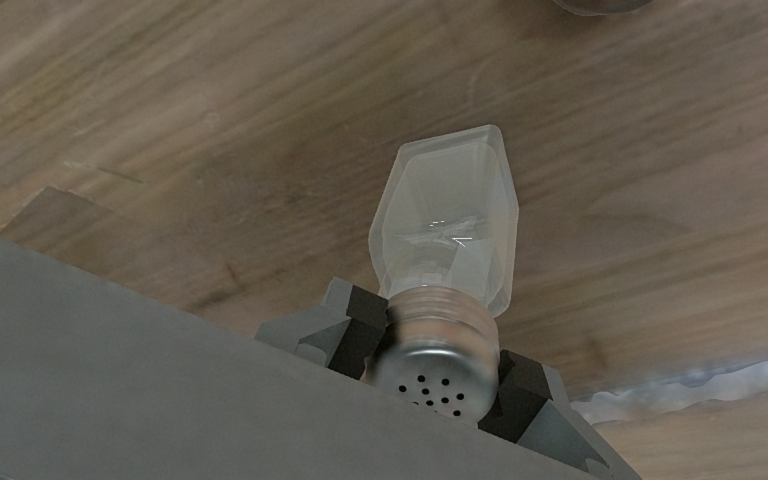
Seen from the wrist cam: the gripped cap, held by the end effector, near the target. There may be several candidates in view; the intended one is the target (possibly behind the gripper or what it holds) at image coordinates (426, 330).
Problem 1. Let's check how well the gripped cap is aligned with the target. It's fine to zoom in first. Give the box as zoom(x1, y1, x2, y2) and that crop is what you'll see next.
zoom(280, 210, 530, 460)
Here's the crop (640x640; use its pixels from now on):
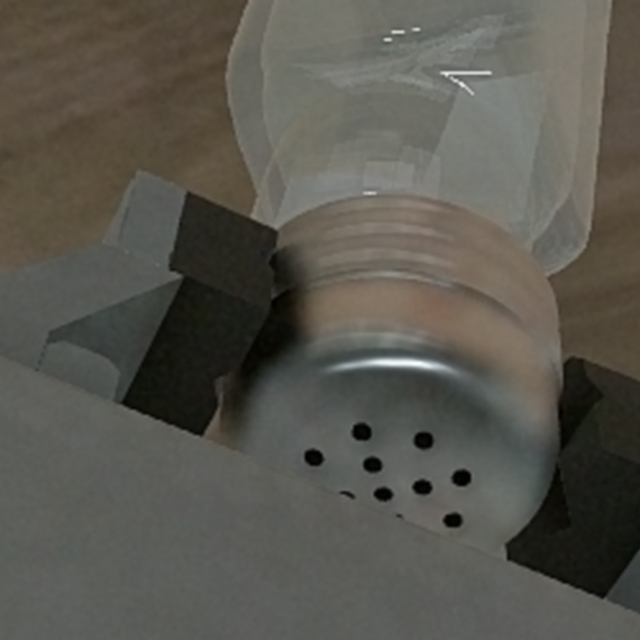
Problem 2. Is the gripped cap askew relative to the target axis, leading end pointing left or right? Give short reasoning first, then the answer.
Leading end at (394, 325)
20 mm back along its center line: (385, 473)
If it were straight, that would be at (365, 470)
The difference has a component of 19.8 px right
At about 11.24 px/mm, that's 19.8 / 11.24 = 1.8 mm
Its back end leans asin(1.8 / 20) = 5° that way, so its leading end points left
=> Left
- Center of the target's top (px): (375, 308)
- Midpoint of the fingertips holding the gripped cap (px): (391, 336)
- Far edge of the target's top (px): (353, 415)
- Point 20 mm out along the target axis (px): (344, 449)
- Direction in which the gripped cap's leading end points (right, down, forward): [0.11, -0.52, 0.85]
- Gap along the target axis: 2.0 mm
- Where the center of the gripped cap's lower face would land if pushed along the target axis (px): (396, 312)
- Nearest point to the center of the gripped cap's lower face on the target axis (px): (372, 321)
